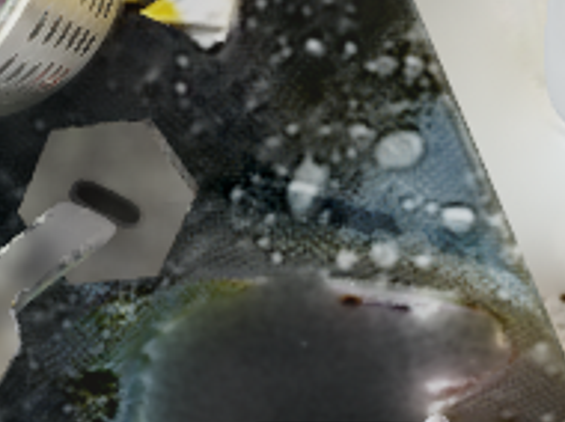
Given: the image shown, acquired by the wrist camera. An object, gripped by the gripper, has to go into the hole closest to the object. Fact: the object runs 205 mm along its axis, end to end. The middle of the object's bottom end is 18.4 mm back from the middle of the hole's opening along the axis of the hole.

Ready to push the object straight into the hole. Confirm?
Yes. It's lined up and straight, so push it straight in.

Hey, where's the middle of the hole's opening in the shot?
(104, 204)

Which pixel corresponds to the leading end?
(91, 214)

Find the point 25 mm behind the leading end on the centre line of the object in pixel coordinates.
(76, 227)
